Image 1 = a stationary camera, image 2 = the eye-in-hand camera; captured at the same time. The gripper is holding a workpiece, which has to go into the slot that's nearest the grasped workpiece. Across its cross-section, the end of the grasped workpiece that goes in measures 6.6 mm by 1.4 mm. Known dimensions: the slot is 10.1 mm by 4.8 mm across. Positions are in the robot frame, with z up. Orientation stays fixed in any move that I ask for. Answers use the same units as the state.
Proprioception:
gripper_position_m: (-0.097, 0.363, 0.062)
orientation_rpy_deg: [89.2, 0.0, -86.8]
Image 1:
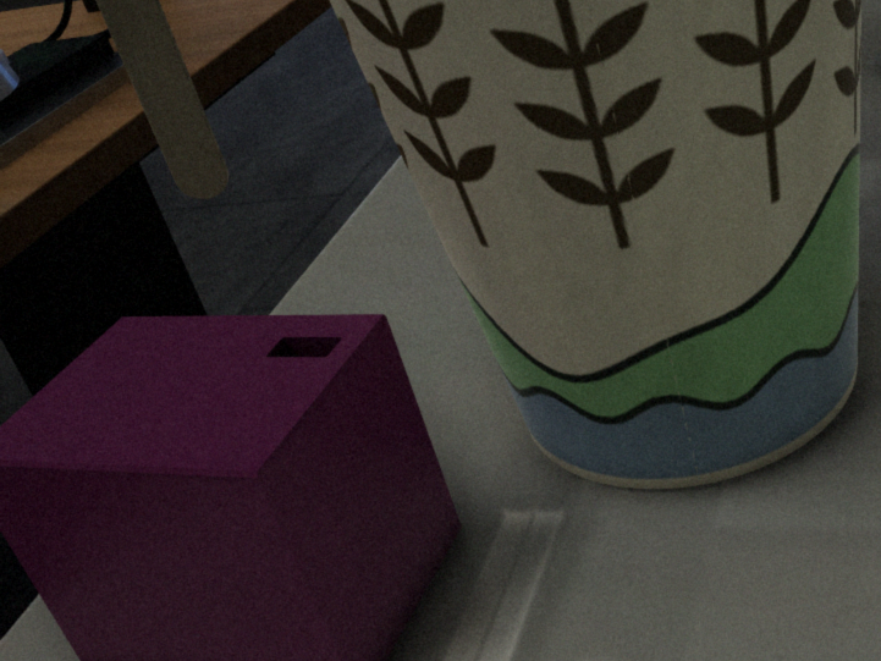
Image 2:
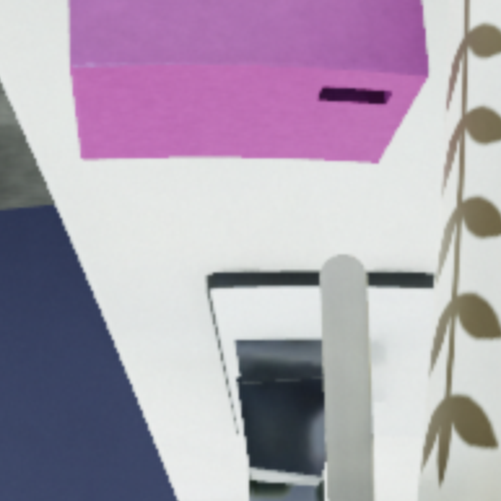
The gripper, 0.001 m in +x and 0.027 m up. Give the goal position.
(-0.096, 0.363, 0.089)

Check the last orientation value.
[89.2, 0.0, -86.8]
